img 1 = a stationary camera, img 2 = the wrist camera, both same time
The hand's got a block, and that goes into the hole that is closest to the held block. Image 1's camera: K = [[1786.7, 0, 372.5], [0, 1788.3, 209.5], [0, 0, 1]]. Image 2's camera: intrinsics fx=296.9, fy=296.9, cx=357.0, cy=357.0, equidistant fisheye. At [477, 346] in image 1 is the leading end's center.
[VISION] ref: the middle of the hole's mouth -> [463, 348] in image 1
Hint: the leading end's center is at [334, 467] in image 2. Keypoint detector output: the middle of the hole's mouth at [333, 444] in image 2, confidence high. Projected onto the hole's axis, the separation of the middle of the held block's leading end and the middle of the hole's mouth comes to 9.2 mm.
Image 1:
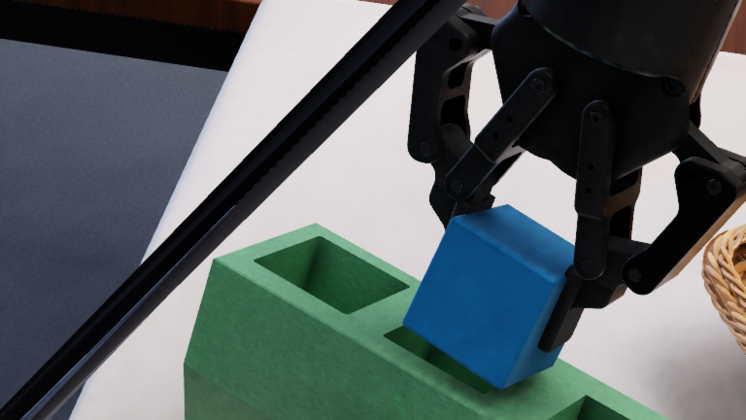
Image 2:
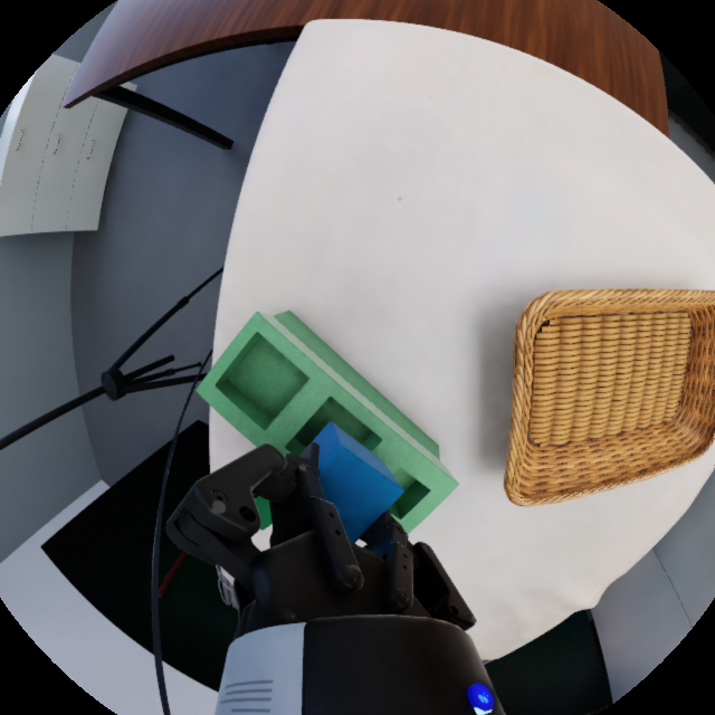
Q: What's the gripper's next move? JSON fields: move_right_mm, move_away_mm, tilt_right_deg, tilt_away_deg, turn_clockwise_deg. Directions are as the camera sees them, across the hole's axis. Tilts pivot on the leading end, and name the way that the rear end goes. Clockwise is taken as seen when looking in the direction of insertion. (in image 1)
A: {"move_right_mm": -5.1, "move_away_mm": 13.3, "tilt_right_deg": -6, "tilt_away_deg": -4, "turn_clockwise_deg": 0}
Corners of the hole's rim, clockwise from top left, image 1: [381, 335], [445, 305], [543, 360], [484, 394]
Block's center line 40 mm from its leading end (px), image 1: [520, 260]
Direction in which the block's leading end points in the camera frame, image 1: [-0.39, 0.86, 0.33]
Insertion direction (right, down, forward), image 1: [-0.28, 0.88, 0.38]
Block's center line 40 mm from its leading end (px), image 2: [342, 494]
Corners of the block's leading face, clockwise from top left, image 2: [330, 419], [382, 460], [337, 509], [284, 473]
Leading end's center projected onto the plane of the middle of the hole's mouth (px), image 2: [334, 462]
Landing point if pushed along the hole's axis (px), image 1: [470, 366]
